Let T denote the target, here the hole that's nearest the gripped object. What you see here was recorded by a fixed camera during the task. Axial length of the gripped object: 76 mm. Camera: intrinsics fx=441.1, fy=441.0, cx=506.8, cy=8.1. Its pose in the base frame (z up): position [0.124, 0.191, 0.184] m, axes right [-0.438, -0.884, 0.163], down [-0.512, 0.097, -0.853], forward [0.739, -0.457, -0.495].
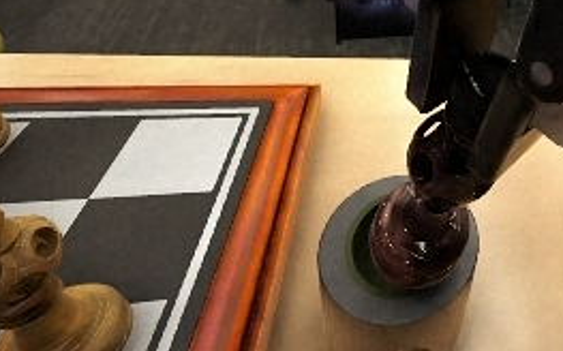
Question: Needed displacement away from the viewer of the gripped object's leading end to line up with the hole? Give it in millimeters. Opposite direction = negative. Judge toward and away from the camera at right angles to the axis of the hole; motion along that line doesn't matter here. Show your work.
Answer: Leading end at x=416, y=237, hole at x=402, y=238
Gap along the axis ≈ 5.7 mm
Pushed straight in, it lands at x=415, y=247
Its miss has a component of 9.2 px toward the viewer
Scale that way ≈ 2.94 px/mm
Offset = 9.2 / 2.94 = 3.1 mm
So: 3.1

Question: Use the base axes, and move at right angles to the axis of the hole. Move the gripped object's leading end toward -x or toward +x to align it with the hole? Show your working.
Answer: Move to the right ≈ -4.7 mm, along [-0.35, -0.94, 0.00]
Move away from the viewer ≈ 3.1 mm, along [0.94, -0.35, 0.00]
x: -4.7 × -0.35 + 3.1 × 0.94 = 4.6 mm
So: +x

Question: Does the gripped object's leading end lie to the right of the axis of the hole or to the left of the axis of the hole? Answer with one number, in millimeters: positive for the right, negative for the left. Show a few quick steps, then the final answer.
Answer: Leading end at x=416, y=237, hole at x=402, y=238
Gap along the axis ≈ 5.7 mm
Pushed straight in, it lands at x=415, y=247
Its miss has a component of 14.5 px to the right
Scale that way ≈ 3.08 px/mm
Offset = 14.5 / 3.08 = 4.7 mm
So: 4.7

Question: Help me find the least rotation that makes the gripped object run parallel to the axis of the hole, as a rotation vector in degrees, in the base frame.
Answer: [-6, 9, 0]

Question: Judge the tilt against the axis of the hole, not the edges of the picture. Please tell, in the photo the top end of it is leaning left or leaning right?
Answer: right

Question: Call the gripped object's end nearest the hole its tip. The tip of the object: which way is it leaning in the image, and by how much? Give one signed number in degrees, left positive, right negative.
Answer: 9°

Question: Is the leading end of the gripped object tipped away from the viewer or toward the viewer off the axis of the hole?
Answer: Away

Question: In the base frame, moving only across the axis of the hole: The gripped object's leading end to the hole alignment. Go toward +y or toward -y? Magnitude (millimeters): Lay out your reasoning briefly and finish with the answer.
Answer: Move to the right ≈ -4.7 mm, along [-0.35, -0.94, 0.00]
Move away from the viewer ≈ 3.1 mm, along [0.94, -0.35, 0.00]
y: -4.7 × -0.94 + 3.1 × -0.35 = 3.3 mm
So: +y, 3.3 mm

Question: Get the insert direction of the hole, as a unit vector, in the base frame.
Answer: [0.00, 0.00, -1.00]
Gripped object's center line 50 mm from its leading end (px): x=457, y=144
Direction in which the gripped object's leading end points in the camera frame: [-0.32, 0.77, 0.55]
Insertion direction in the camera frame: [-0.16, 0.85, 0.50]
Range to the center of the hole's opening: 16.9 cm
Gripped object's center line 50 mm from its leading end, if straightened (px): x=428, y=125
